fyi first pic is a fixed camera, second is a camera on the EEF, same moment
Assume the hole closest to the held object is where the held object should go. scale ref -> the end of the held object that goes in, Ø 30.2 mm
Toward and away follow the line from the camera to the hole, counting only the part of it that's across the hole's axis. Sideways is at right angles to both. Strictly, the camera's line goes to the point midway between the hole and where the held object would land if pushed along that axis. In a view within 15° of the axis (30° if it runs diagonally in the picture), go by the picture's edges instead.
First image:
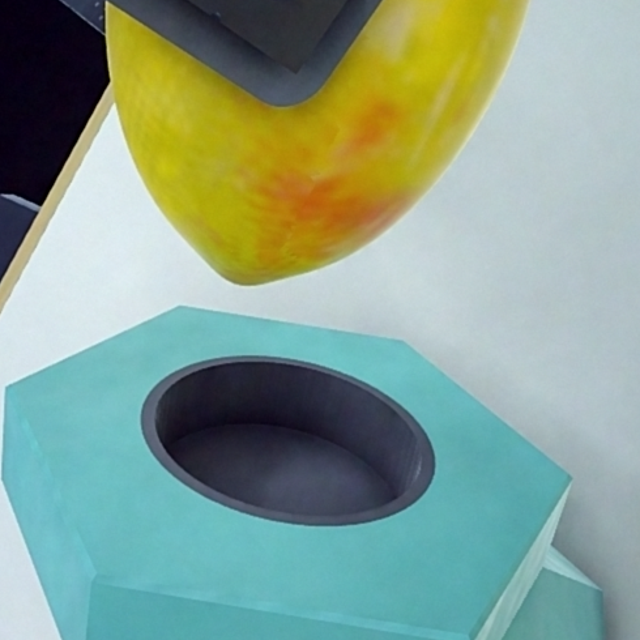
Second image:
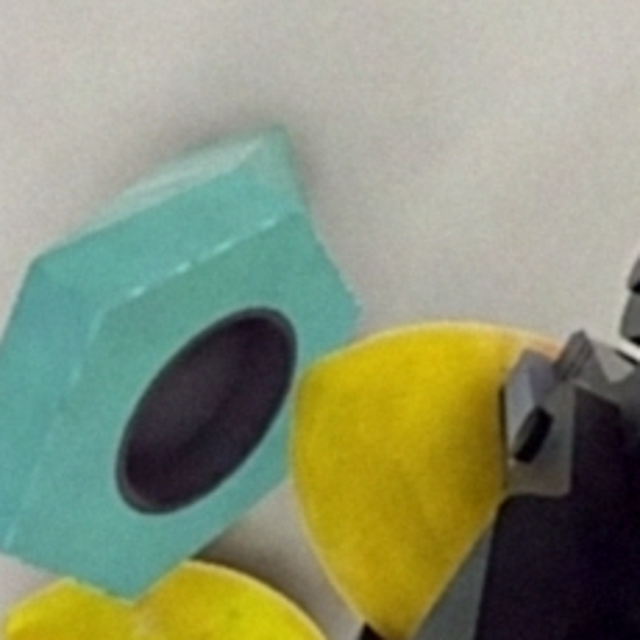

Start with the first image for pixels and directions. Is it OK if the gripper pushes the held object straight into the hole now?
No. Tilt the held object's tail end 6 deg to the left, pivoting on its leading end. Shift the held object 9.9 mm to the right and 11.4 mm nearer to the camera. Then guide it straight in.
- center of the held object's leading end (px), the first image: [238, 282]
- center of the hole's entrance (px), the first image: [287, 428]
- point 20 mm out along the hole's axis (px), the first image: [313, 292]
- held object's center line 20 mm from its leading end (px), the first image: [274, 146]
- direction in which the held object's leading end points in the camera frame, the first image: [-0.23, 0.89, 0.39]
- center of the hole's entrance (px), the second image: [215, 411]
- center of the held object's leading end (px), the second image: [304, 375]
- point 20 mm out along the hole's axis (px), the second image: [301, 473]
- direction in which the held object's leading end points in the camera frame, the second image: [-0.82, -0.46, 0.33]
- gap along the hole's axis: 14.7 mm
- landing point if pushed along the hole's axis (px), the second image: [239, 332]
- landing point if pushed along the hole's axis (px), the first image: [224, 374]
